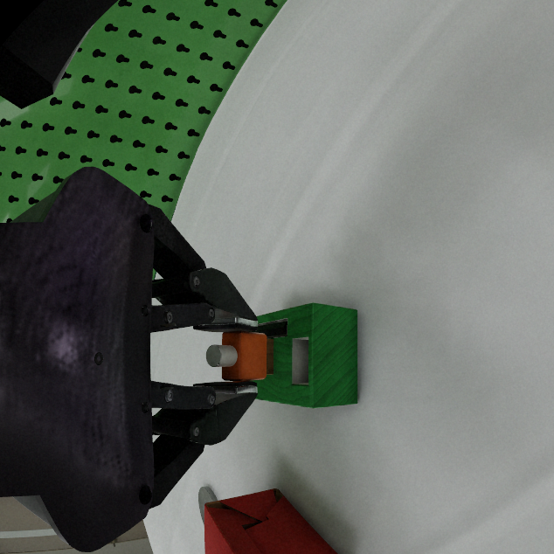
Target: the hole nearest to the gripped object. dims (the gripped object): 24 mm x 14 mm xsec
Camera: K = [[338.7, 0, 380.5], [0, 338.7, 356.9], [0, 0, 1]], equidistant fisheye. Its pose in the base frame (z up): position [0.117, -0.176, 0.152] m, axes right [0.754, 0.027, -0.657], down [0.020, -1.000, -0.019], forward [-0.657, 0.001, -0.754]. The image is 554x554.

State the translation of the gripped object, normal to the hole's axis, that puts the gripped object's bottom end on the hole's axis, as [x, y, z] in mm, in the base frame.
[8.0, -2.1, 0.0]
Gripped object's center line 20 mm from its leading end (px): (234, 356)
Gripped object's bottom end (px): (257, 356)
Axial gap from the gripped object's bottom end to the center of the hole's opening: 21.9 mm
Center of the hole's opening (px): (299, 361)
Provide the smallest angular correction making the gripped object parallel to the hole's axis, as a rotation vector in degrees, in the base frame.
[0, -27, 0]
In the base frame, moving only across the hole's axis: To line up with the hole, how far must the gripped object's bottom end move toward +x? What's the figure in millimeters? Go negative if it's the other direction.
8.0
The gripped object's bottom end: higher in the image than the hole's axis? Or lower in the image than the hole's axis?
Higher
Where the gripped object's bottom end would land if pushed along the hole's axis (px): (291, 357)
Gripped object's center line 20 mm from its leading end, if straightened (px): (223, 355)
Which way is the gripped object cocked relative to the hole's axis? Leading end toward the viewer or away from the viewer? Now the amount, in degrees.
27.0° away
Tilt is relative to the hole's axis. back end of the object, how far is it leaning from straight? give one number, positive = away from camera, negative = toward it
-27.0°
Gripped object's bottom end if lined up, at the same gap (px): (265, 360)
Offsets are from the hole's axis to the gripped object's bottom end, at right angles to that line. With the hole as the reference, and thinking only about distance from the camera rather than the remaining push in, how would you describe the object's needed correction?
Closer to the camera
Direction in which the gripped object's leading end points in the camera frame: [0.24, 0.00, 0.97]
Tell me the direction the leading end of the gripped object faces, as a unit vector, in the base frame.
[-0.45, 0.00, -0.89]
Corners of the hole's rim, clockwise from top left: (291, 338), (308, 336), (308, 385), (291, 384)
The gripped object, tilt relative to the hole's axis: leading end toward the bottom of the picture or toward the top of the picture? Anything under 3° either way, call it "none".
none
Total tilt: 27.0°
